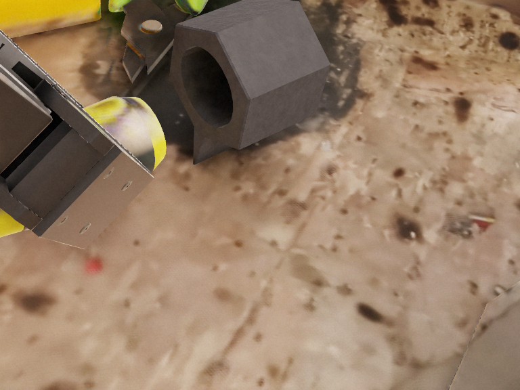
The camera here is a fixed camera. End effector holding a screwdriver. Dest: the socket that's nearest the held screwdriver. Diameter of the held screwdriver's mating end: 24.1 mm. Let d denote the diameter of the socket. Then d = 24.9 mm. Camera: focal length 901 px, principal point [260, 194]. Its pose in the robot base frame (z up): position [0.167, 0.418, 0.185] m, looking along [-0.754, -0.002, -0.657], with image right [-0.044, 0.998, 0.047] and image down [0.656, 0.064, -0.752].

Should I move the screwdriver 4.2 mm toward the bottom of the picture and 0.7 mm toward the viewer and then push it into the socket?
Not yet. That move goes the wrong way. Shift the screwdriver 4.2 mm toward the top of the picture and 0.7 mm toward the viewer. Then guide it straight in.

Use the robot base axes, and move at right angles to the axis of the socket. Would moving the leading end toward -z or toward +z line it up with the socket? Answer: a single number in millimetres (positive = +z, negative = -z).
3.6

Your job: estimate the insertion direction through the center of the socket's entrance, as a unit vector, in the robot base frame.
[-0.67, 0.74, 0.00]

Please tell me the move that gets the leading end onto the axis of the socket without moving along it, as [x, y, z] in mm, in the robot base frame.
[-1.7, -1.5, 3.6]

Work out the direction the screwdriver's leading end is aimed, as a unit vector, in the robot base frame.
[-0.67, 0.74, 0.03]

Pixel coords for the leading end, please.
[150, 127]

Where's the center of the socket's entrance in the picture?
[206, 87]

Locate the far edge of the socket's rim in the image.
[187, 95]

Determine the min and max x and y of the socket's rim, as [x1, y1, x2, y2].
[181, 45, 233, 128]

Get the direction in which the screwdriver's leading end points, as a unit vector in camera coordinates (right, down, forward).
[0.77, -0.41, 0.49]

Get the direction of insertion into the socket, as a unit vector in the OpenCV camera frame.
[0.77, -0.39, 0.50]

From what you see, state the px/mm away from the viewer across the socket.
1.7

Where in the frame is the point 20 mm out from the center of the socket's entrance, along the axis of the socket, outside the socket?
[148, 111]

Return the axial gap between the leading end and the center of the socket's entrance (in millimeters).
21.0

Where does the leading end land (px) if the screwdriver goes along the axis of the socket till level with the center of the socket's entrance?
[211, 101]
